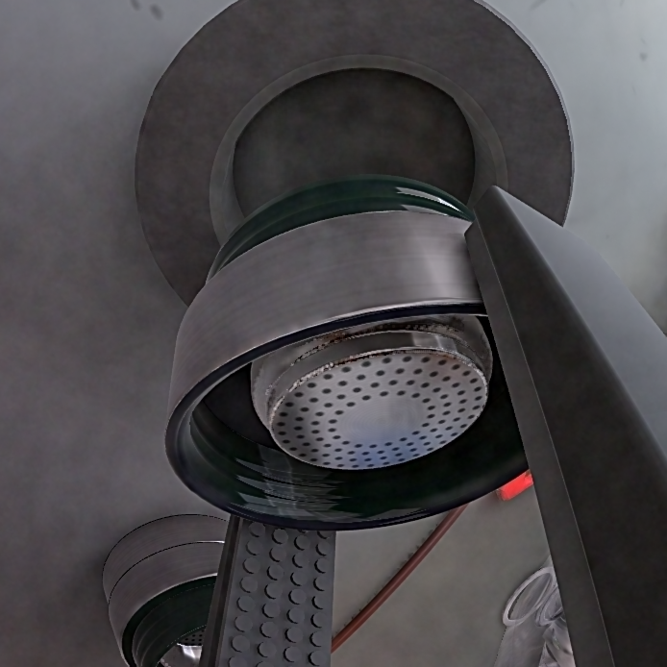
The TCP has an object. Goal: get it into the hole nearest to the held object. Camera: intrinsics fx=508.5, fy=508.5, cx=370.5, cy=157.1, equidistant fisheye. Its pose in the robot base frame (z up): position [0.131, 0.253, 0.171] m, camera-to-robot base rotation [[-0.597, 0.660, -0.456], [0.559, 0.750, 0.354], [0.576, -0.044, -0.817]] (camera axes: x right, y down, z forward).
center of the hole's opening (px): (362, 207)
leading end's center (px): (354, 298)
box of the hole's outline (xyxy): [221, 68, 496, 317]
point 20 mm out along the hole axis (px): (371, 256)
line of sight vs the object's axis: 45°
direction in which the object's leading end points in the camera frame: [-0.17, -0.47, 0.87]

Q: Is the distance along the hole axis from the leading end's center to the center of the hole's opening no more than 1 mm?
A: no
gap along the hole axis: 1.48 cm
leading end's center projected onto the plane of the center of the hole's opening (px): (349, 259)
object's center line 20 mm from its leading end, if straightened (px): (364, 365)

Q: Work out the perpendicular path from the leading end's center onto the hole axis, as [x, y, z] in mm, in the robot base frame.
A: [-8.0, -9.4, 5.9]

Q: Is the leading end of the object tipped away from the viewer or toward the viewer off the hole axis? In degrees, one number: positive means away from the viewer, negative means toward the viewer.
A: -8

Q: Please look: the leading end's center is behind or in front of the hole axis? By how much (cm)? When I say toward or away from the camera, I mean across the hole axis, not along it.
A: 1.29 cm behind

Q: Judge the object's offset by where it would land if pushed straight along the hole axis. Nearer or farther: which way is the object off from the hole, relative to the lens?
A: Farther

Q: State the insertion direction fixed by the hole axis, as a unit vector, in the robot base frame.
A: [-0.60, 0.00, -0.80]

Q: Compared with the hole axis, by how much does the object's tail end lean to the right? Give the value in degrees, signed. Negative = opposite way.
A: +3

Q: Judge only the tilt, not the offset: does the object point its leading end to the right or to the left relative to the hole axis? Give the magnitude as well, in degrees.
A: 3° left

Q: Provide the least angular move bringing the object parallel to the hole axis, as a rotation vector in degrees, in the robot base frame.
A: [7, -1, -5]

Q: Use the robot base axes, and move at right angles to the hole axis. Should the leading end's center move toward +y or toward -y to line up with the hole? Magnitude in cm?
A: 0.94 cm -y
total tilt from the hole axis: 8°
